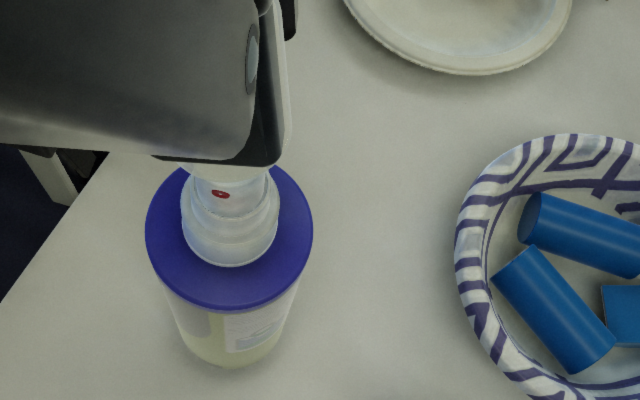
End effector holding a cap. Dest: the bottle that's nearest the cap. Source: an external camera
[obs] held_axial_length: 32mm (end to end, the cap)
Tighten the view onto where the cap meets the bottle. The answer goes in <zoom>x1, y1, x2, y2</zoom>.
<zoom>70, 0, 340, 270</zoom>
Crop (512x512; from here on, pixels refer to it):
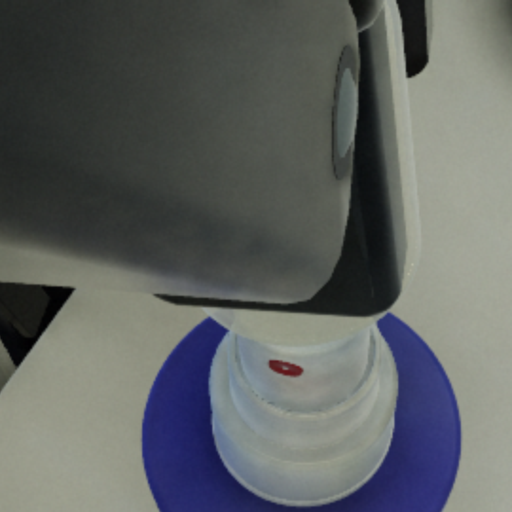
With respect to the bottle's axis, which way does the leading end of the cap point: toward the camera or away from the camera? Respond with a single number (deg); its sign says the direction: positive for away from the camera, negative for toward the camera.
-6.7
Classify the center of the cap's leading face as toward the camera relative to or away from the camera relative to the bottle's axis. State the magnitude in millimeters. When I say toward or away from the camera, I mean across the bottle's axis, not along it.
Toward, 6.3 mm
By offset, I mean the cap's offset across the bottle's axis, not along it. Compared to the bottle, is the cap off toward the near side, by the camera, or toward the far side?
Toward the near side, 6.3 mm.
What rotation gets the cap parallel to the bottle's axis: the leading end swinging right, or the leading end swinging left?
Left
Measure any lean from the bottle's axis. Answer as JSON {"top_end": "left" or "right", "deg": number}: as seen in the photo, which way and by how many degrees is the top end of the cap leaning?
{"top_end": "left", "deg": 4.9}
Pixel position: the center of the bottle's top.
(303, 290)
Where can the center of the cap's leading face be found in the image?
(301, 242)
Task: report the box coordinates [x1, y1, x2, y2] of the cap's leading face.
[179, 147, 421, 347]
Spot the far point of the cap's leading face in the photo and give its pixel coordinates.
(301, 146)
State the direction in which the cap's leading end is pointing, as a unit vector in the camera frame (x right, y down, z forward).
[-0.03, 0.47, 0.88]
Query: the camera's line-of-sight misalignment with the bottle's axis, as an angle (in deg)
25.2°
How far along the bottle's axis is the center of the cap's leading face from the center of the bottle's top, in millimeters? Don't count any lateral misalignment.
24.7 mm
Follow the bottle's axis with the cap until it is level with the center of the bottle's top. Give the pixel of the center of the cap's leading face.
(301, 337)
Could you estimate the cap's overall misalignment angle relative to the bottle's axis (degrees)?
8.3°
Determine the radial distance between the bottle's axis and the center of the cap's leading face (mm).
6.3 mm
